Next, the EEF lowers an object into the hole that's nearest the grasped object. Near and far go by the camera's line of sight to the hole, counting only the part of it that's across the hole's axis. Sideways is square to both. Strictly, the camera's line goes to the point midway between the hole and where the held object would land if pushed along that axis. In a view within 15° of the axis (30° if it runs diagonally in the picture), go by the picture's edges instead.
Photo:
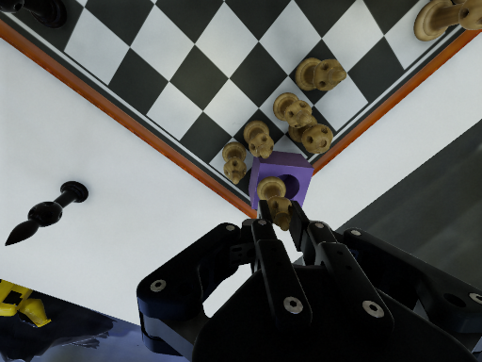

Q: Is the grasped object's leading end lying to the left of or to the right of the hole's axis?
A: left
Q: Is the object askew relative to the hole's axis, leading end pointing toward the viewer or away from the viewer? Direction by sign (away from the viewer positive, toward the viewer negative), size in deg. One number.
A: +8
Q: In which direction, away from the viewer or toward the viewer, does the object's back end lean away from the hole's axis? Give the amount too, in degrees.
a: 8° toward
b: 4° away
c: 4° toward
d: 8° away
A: a
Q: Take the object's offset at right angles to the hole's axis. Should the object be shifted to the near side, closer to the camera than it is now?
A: No
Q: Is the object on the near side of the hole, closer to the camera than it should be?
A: Yes
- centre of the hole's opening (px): [284, 188]
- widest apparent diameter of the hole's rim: 31 px
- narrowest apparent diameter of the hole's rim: 26 px
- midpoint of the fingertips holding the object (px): [276, 210]
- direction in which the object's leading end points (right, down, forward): [0.00, -0.34, 0.94]
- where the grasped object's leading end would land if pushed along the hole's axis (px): [269, 186]
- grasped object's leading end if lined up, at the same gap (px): [285, 190]
